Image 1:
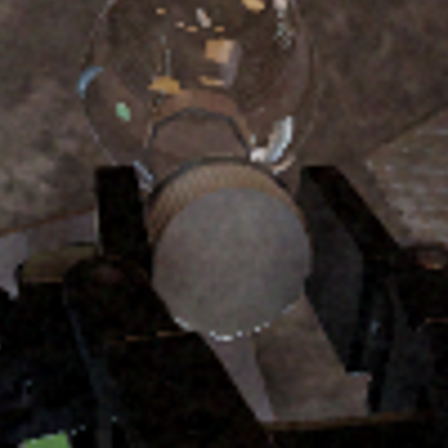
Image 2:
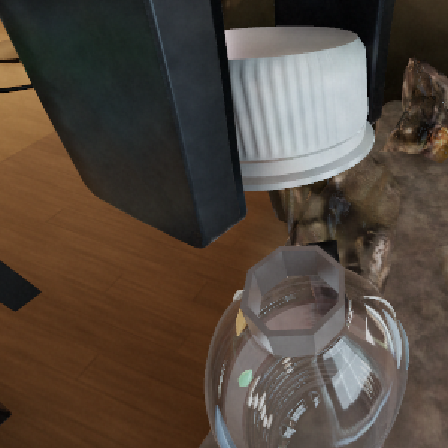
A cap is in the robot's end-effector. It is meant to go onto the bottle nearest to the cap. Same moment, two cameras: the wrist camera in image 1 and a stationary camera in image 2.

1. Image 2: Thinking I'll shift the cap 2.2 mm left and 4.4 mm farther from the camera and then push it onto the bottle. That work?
Not yet. That move goes the wrong way. Tilt the cap's tail end 14° closer to the camera, pivoting on its leading end. Shift the cap 2.2 mm left and 4.4 mm closer to the camera. Then push it straight on.
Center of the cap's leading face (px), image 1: (218, 234)
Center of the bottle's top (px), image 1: (196, 157)
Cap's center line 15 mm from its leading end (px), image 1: (232, 263)
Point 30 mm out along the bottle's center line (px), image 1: (193, 221)
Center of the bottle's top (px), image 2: (294, 286)
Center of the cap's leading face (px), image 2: (280, 142)
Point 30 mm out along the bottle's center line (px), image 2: (276, 195)
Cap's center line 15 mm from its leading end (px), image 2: (263, 43)
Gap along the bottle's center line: 37.4 mm
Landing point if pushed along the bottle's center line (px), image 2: (301, 268)
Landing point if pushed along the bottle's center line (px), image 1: (218, 151)
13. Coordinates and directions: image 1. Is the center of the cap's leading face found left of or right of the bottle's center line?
Right
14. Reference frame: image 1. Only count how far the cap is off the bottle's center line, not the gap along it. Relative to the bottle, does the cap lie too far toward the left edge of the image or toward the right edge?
It lies too far toward the right edge.
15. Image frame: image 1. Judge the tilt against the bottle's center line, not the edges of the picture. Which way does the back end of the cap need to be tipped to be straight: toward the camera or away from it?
The back end needs to be tipped away from the camera.
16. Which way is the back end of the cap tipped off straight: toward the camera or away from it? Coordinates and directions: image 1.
The back end is tipped toward the camera.
